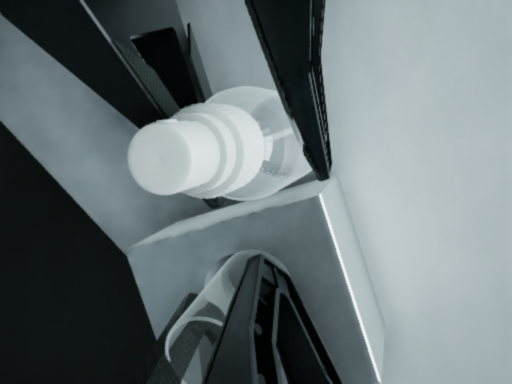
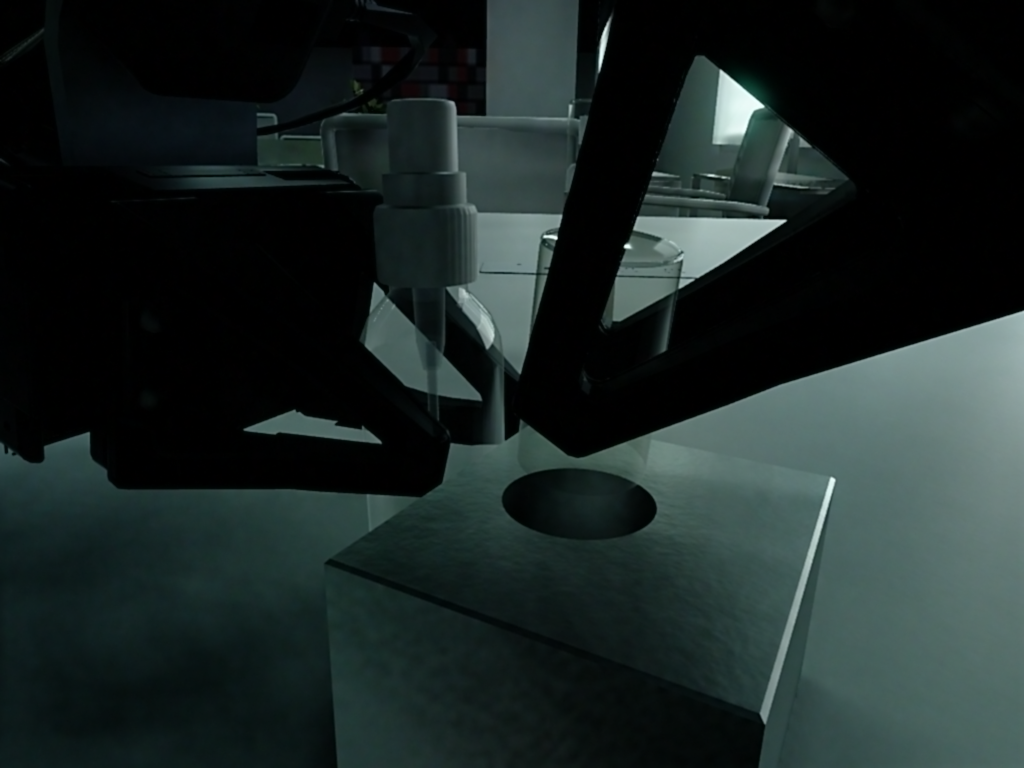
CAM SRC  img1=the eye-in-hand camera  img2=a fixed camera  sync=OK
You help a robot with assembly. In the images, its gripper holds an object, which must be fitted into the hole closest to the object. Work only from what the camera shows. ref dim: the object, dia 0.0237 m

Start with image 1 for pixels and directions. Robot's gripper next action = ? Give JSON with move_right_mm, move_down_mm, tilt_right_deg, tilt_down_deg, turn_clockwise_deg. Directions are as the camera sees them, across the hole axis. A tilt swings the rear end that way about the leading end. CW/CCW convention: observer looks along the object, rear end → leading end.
{"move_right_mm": -5.9, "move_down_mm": 5.2, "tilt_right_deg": 2, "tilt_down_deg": -8, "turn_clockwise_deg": 0}

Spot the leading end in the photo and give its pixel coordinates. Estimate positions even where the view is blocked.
(256, 284)

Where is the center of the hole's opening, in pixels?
(242, 293)

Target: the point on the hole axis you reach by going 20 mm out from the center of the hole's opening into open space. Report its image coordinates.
(222, 317)

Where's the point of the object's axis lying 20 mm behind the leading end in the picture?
(235, 316)

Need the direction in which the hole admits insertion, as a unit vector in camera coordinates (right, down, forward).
[0.27, -0.16, 0.95]

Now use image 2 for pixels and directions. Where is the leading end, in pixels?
(580, 459)

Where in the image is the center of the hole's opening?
(578, 500)

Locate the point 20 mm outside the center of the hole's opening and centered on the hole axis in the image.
(584, 392)

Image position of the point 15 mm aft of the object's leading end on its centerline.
(591, 385)

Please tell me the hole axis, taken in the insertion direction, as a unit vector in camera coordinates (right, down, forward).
[-0.02, 0.95, 0.31]

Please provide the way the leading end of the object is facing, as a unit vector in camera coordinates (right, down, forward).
[-0.08, 0.90, 0.42]

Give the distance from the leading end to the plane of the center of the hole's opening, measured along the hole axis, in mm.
4 mm

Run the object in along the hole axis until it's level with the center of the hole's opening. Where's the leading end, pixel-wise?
(579, 481)

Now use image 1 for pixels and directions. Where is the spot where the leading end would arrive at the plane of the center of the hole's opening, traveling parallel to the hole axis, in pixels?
(260, 279)
